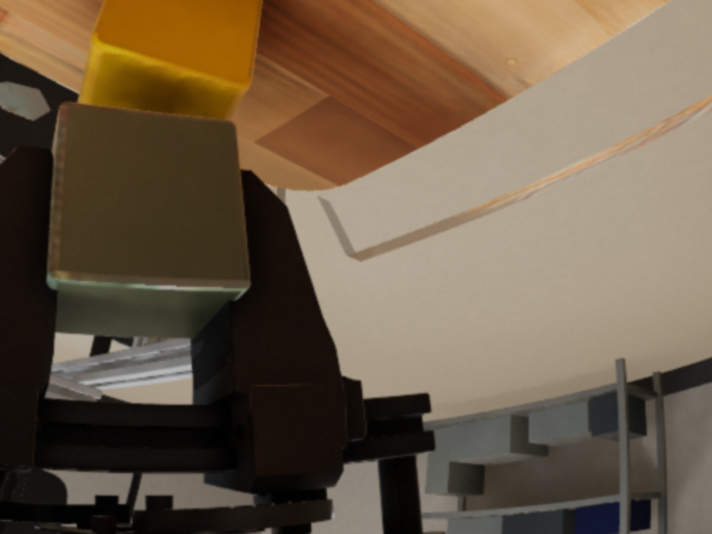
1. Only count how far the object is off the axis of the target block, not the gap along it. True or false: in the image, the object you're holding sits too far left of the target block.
True
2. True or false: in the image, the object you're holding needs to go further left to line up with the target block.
False
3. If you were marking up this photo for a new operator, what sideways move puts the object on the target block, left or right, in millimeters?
Right, 2 mm
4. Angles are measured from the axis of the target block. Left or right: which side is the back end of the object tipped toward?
Right
